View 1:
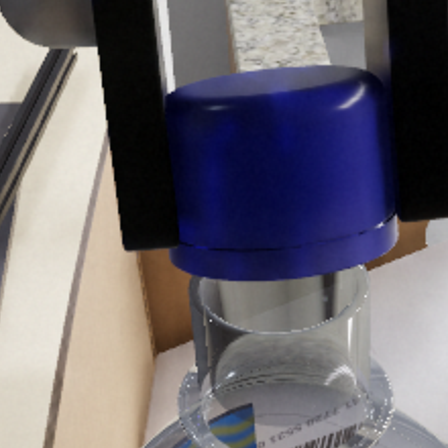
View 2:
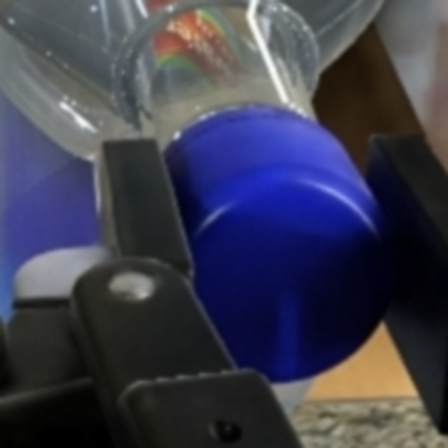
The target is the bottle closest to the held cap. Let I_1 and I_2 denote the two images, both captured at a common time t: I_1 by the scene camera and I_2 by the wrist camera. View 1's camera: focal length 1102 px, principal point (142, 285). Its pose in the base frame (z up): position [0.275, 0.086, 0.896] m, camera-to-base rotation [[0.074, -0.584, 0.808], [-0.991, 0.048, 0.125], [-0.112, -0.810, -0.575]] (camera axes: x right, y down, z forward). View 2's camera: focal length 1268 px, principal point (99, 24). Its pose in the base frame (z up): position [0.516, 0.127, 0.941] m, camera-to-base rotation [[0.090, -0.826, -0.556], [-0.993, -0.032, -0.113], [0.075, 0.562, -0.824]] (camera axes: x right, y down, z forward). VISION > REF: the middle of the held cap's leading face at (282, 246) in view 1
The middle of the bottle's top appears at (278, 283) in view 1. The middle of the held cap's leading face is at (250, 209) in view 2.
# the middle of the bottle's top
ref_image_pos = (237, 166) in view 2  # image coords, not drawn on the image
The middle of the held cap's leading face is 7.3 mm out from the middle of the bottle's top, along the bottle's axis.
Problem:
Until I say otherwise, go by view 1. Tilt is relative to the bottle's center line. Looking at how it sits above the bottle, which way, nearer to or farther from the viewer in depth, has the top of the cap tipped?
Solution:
Away from the viewer
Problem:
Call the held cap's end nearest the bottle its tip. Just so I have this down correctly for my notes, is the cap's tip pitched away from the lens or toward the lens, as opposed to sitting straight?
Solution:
Toward
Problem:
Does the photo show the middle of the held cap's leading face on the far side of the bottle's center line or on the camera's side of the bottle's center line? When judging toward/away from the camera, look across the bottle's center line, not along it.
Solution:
camera's side
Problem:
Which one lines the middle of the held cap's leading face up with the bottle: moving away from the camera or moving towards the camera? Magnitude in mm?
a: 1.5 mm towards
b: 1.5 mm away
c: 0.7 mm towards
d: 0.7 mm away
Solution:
b
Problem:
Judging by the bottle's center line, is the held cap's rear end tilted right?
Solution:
no
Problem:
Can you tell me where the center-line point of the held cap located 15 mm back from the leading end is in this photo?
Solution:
(272, 136)
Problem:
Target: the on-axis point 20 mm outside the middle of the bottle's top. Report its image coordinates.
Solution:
(271, 158)
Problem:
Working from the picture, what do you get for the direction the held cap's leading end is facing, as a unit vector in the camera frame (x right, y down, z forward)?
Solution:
[0.12, 0.95, 0.30]
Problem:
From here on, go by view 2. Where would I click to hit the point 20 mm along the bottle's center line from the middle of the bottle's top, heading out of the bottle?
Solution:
(263, 267)
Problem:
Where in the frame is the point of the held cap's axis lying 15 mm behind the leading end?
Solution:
(271, 259)
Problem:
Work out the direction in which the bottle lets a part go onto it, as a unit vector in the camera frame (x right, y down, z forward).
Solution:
[-0.08, -0.56, 0.82]
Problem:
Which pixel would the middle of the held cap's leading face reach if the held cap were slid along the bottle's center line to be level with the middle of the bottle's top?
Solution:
(241, 174)
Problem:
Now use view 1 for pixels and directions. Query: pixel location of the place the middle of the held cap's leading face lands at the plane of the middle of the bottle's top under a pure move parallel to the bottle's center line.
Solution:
(284, 290)
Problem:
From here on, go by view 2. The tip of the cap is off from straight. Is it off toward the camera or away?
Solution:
away
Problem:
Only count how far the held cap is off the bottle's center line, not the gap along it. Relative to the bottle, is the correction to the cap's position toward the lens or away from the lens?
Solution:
Toward the lens
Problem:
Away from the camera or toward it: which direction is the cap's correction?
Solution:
Toward the camera.
